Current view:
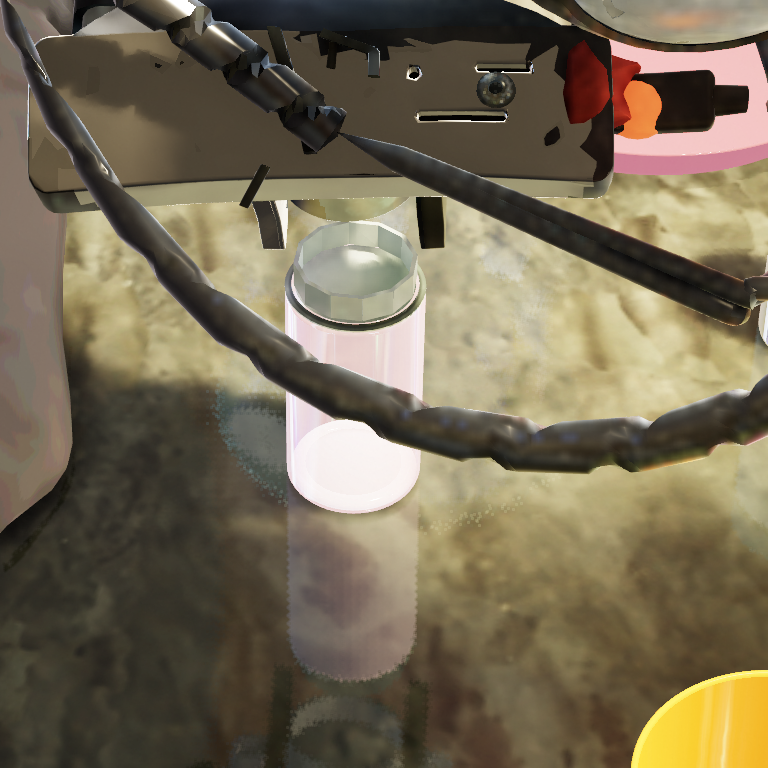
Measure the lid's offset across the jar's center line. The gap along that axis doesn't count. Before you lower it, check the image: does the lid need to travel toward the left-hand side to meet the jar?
No

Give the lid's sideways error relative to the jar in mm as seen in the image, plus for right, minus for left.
-1.4 mm

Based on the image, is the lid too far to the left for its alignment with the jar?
Yes

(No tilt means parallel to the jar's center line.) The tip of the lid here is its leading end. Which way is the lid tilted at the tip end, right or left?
Right

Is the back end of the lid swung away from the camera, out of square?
No

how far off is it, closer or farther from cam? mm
closer, 2.0 mm

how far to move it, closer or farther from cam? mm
farther, 2.0 mm
